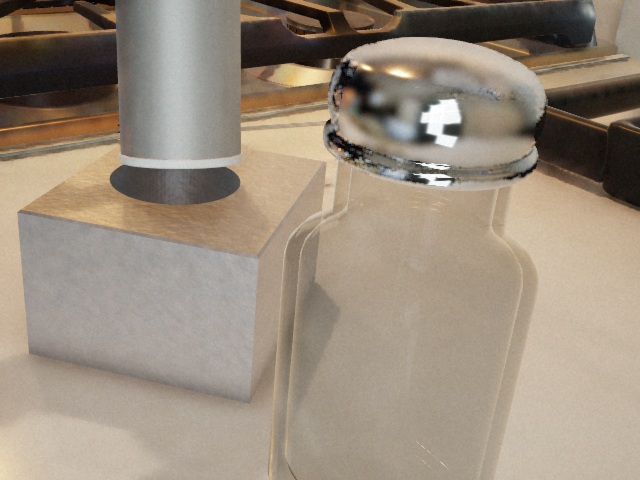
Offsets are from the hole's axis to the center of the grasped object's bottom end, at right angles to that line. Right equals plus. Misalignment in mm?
1.5 mm

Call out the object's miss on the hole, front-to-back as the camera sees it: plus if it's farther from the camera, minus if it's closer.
-2.6 mm

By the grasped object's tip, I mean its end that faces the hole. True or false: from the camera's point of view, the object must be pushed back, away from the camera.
True

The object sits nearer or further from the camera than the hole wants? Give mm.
Nearer, 2.6 mm.

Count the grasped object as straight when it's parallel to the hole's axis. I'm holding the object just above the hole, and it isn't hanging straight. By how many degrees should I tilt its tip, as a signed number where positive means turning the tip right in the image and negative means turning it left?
-2°

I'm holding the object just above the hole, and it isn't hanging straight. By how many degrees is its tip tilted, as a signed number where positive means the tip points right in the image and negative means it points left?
2°

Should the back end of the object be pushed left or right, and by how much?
Right, 2°

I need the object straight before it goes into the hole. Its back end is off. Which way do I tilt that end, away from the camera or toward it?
Toward the camera.
